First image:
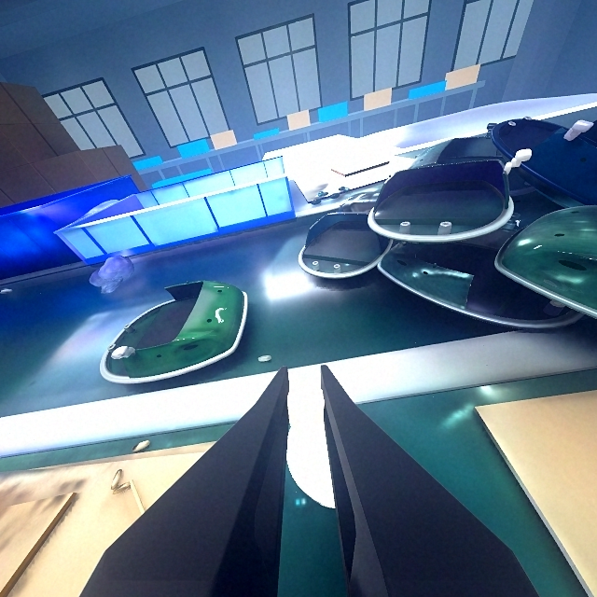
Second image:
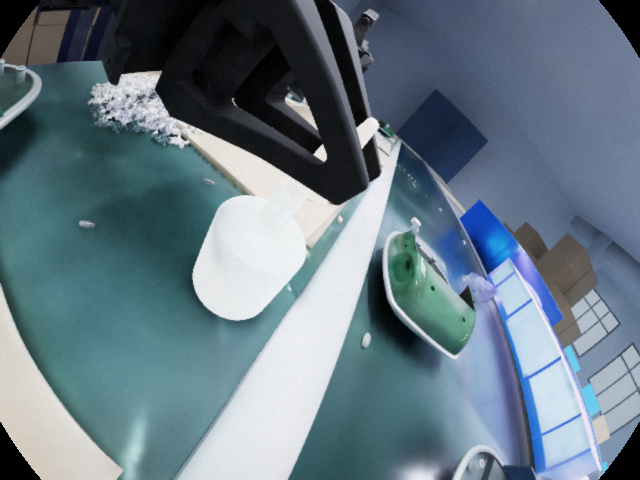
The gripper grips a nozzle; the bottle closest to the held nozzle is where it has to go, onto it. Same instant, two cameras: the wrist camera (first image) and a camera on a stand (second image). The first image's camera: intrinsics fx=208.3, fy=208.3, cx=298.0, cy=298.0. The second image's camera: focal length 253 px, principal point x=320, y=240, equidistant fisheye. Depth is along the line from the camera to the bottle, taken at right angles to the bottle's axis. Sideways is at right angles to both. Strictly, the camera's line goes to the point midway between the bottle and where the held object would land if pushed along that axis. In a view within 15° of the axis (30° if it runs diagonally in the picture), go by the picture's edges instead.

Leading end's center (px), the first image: x=306, y=417
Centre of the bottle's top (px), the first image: x=319, y=430
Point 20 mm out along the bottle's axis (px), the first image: x=313, y=414
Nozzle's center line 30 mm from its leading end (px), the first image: x=303, y=381
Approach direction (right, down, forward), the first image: [0.19, 0.74, 0.64]
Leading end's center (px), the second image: x=313, y=186
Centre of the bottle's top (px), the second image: x=293, y=189
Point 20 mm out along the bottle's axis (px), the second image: x=323, y=149
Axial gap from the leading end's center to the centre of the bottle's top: 0.0042 m
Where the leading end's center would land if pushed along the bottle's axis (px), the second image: x=307, y=193
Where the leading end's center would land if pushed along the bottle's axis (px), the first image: x=308, y=420
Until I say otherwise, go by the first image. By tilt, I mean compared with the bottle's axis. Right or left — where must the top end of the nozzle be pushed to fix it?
It must be pushed to the left.
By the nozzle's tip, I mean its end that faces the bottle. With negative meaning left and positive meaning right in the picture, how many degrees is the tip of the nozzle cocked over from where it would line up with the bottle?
-9°
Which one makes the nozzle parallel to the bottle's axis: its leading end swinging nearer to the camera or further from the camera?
Further
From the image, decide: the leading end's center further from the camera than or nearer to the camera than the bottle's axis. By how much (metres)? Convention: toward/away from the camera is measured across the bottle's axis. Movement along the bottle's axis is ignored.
Further, 0.0062 m
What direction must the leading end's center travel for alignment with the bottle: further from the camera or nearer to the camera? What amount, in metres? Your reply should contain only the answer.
Nearer, 0.0062 m
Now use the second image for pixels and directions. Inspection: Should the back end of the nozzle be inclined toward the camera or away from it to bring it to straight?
The back end should be inclined 8° away from the camera.
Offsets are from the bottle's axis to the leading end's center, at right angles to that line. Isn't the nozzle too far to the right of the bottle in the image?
Yes
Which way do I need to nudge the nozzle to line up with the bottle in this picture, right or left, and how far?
Left, 5.6 mm
